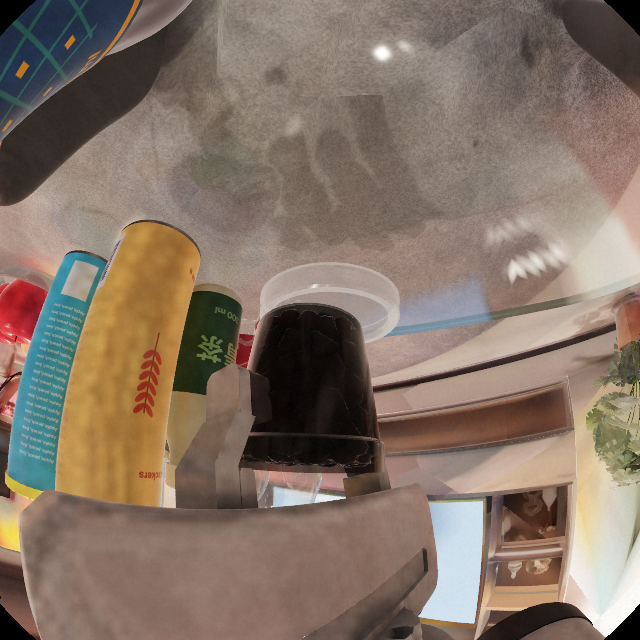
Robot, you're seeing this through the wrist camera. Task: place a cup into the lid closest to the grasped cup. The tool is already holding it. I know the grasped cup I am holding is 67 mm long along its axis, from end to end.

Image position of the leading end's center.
(309, 330)
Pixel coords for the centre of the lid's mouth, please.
(329, 323)
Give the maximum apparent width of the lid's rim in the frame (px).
121
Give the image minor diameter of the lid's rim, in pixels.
53
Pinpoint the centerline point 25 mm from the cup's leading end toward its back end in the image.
(308, 379)
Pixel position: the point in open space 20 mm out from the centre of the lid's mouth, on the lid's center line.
(329, 362)
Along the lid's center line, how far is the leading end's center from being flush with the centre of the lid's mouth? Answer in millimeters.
4 mm
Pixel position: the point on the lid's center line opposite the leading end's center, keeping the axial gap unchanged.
(329, 330)
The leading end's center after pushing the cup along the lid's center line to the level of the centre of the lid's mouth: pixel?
(310, 323)
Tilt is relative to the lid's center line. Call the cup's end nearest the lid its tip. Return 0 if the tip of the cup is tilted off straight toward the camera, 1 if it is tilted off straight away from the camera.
1
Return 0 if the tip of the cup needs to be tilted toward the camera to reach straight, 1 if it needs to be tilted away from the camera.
0
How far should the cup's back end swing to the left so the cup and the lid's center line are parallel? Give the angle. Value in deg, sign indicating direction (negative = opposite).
0.2
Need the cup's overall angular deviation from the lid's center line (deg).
3.8
